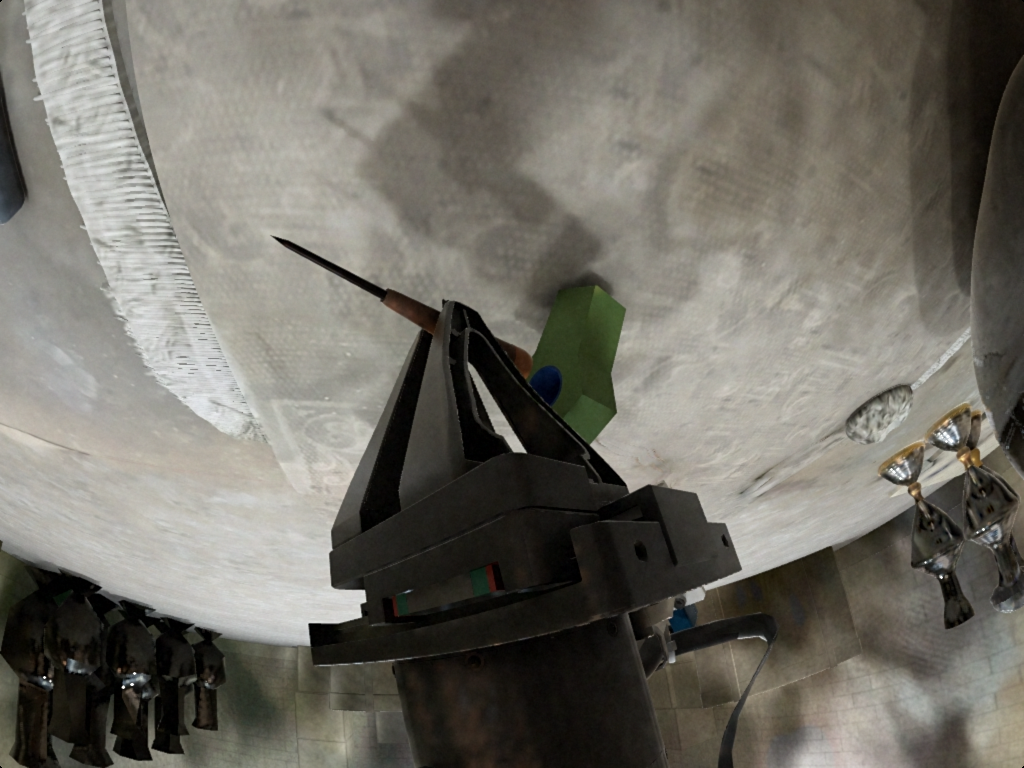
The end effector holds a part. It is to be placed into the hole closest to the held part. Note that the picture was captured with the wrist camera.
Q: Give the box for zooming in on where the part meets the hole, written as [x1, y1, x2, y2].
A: [490, 320, 620, 450]
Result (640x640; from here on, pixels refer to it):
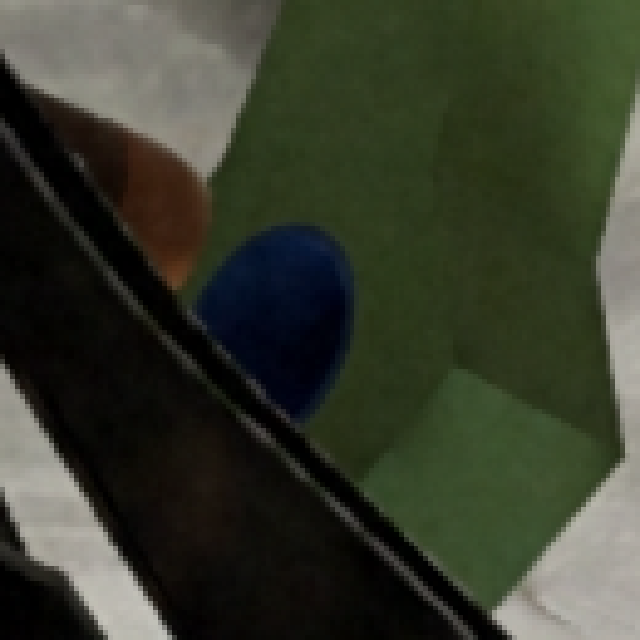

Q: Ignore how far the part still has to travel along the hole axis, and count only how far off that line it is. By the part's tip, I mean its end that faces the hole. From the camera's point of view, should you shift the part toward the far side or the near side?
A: The far side

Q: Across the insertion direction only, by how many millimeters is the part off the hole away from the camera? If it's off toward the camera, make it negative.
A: -3.8 mm

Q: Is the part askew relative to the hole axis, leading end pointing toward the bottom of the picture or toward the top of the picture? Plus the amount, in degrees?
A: Down, 1°
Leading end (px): (164, 245)
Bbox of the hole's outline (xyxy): [185, 238, 344, 444]
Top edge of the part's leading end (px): (200, 176)
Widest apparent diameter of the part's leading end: 154 px
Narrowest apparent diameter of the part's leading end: 98 px
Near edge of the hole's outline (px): (327, 373)
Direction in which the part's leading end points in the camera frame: [0.69, 0.35, 0.63]
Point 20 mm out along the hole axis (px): (84, 252)
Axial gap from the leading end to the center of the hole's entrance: 16.2 mm
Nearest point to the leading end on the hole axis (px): (119, 270)
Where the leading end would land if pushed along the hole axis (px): (306, 318)
